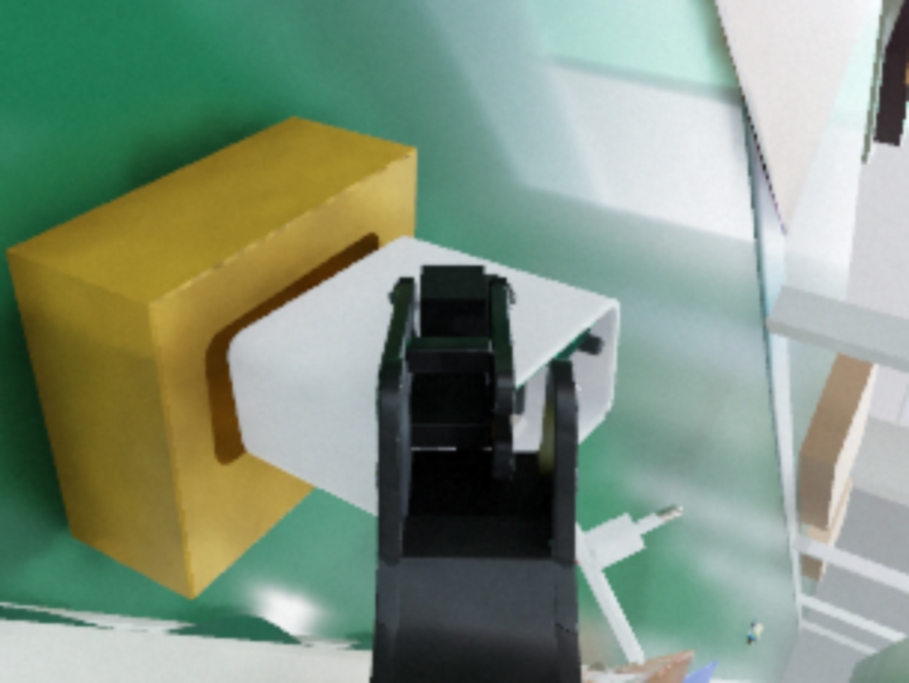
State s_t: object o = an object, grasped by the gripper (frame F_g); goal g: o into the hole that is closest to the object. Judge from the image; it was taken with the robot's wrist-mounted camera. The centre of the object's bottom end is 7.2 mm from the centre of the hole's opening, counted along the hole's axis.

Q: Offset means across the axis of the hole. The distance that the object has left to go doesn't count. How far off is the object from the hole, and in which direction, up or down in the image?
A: 3.0 mm up

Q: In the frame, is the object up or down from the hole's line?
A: It's up from the line in the frame.

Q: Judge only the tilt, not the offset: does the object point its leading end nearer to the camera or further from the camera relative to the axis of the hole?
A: Further

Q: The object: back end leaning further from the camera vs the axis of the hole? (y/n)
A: No

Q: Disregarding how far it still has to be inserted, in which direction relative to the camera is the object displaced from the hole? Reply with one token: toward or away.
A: toward

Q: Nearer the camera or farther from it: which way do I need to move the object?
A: Farther from it.

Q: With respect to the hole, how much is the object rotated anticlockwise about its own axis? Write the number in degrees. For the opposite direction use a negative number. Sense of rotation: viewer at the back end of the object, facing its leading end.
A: 1
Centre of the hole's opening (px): (303, 343)
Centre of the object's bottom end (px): (329, 338)
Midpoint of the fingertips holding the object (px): (473, 368)
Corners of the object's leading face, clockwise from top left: (221, 338), (408, 229), (414, 338), (242, 459)
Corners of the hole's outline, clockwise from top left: (202, 342), (380, 225), (379, 344), (217, 474)
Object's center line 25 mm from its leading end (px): (418, 373)
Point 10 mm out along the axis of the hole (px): (339, 356)
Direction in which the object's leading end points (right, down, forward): [-0.79, -0.31, 0.52]
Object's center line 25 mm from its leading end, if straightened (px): (425, 373)
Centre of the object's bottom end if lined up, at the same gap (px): (329, 352)
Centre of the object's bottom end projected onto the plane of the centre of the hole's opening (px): (303, 329)
